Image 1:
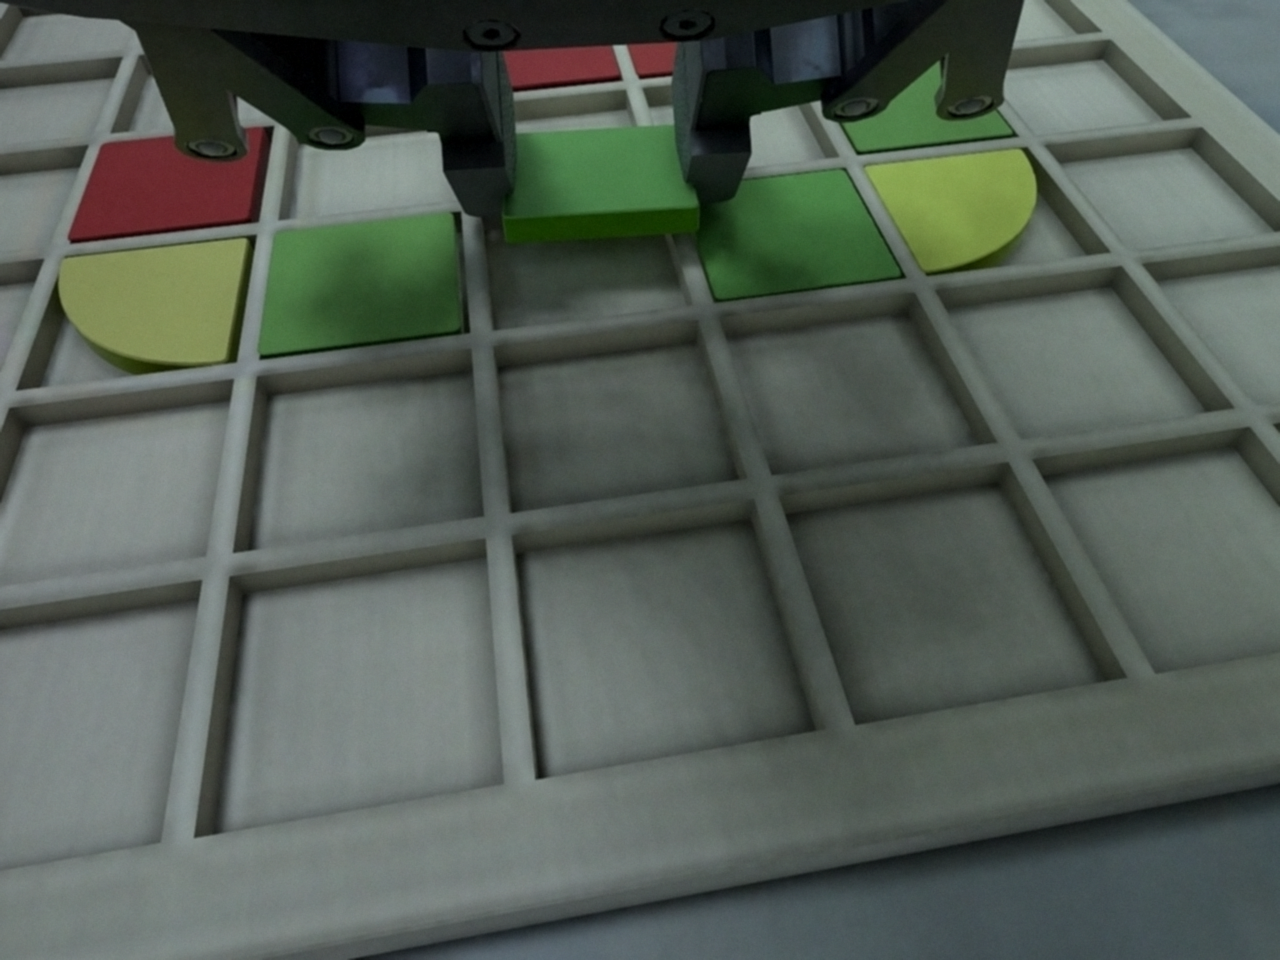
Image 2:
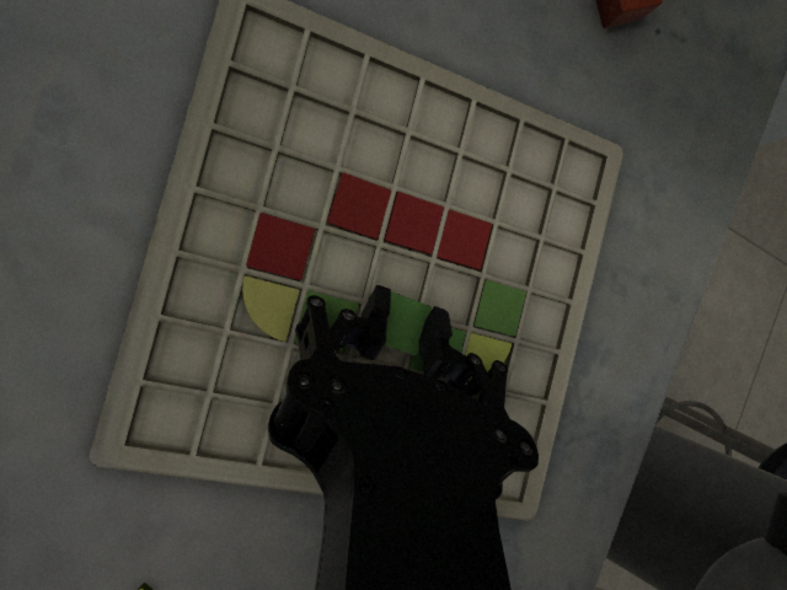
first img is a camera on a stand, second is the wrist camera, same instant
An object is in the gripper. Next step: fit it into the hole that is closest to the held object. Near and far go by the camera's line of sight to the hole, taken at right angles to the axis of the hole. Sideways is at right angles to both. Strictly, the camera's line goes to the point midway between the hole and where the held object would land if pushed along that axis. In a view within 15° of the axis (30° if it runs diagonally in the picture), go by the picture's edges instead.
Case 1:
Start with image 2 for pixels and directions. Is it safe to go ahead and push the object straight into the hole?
Not yet. Swing the object's tail end 7° down in the image, pivoting on its leading end. Twist it 5° counterclockwise, as seen from its tail end. Shift the object 9.7 mm down in the image and 1.9 mm toward the camera. Then push it straight in.
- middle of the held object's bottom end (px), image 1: (599, 192)
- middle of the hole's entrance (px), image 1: (580, 254)
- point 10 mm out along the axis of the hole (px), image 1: (575, 192)
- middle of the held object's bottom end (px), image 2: (398, 322)
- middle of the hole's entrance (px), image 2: (385, 337)
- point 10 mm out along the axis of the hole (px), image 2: (389, 340)
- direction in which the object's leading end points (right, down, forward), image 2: [-0.28, 0.09, 0.96]
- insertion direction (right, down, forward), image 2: [-0.24, -0.03, 0.97]
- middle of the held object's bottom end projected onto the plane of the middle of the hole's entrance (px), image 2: (397, 321)
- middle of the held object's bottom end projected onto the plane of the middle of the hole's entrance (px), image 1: (600, 213)
